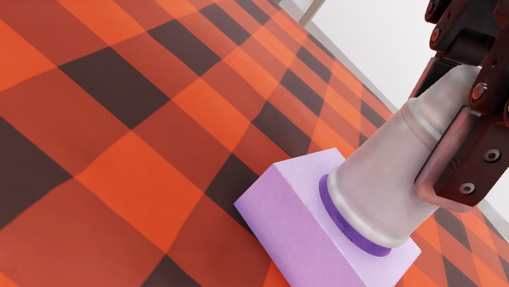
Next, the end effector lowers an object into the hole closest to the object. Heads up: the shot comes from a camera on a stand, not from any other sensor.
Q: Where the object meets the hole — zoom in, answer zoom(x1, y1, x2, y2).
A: zoom(249, 27, 509, 287)
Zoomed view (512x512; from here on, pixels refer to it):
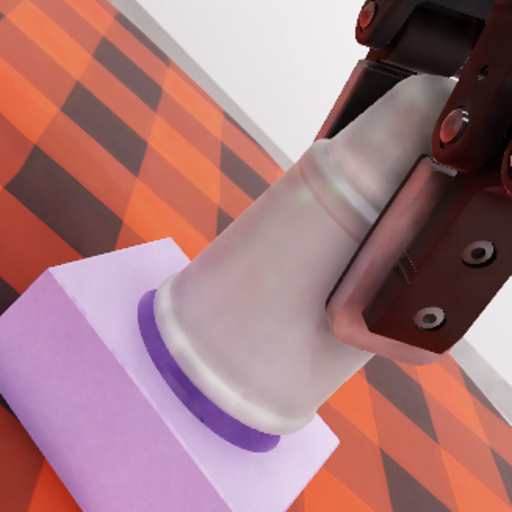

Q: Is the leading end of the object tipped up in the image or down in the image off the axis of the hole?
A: down

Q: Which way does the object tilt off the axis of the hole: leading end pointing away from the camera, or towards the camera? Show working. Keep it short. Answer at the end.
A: If it were straight, the object would be seen about 66° from end-on
It's seen about 62° from end-on
Its rear end leans 66 - 62 = 4° towards the camera, so its leading end points away from the camera
Answer: away
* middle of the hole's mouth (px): (210, 366)
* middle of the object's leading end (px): (229, 354)
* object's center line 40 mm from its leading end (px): (359, 231)
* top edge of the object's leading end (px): (162, 283)
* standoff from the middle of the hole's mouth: 5.6 mm
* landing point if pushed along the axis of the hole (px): (212, 368)
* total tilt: 5 degrees
